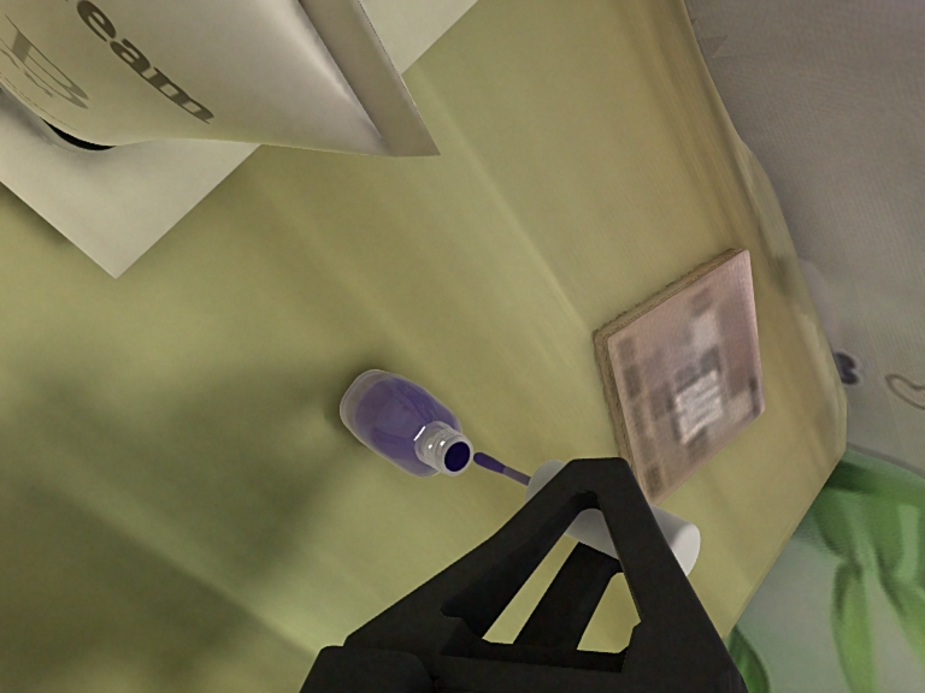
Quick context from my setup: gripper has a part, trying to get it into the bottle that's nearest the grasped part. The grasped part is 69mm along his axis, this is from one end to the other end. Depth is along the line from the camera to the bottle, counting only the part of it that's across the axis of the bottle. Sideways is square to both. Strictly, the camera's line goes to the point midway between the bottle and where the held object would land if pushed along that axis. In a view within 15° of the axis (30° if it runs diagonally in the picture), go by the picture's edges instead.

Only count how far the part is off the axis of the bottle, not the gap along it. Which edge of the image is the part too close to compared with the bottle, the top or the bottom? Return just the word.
top

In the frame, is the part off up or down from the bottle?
up

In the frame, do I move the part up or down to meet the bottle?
down

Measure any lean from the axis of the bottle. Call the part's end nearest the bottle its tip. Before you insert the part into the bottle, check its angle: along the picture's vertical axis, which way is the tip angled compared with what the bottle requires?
Down

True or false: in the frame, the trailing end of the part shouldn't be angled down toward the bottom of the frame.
False

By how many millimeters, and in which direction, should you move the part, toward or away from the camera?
6.1 mm toward the camera

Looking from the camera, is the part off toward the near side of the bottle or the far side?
Far side

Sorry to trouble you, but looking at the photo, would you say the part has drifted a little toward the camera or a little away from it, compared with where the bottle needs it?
away

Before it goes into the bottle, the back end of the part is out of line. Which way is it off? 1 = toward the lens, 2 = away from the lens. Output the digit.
2
